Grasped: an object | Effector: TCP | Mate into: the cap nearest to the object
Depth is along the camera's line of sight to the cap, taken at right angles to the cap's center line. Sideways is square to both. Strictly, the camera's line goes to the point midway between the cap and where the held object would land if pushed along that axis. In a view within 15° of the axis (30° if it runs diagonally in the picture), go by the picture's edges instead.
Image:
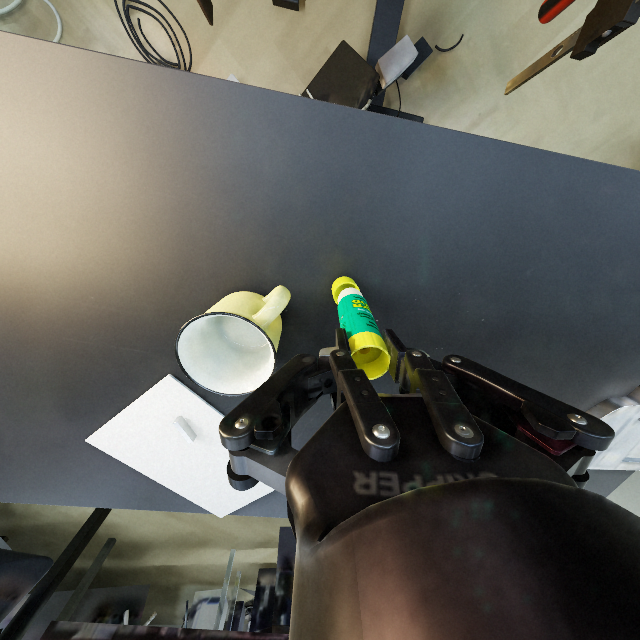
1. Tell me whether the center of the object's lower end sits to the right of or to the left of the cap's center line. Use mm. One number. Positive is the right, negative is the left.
2

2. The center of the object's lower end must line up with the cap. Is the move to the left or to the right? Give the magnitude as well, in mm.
left, 2 mm

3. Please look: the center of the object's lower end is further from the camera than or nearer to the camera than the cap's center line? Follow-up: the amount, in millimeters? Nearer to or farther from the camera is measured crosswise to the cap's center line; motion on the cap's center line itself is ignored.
further, 1 mm

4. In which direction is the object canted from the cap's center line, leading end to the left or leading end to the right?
right

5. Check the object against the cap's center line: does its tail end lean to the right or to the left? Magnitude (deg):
left, 4°

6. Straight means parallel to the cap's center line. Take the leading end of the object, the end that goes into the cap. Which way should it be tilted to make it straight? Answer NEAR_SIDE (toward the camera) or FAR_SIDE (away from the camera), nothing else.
FAR_SIDE
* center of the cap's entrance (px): (346, 295)
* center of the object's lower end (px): (349, 298)
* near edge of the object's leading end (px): (345, 288)
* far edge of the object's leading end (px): (354, 307)
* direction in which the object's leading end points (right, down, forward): [0.00, -0.48, 0.88]
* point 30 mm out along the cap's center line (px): (350, 304)

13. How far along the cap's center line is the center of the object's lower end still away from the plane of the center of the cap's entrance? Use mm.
Unclear at this size: probably 0 to 19 mm. A closer look would help.
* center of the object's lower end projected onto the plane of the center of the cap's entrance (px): (348, 295)
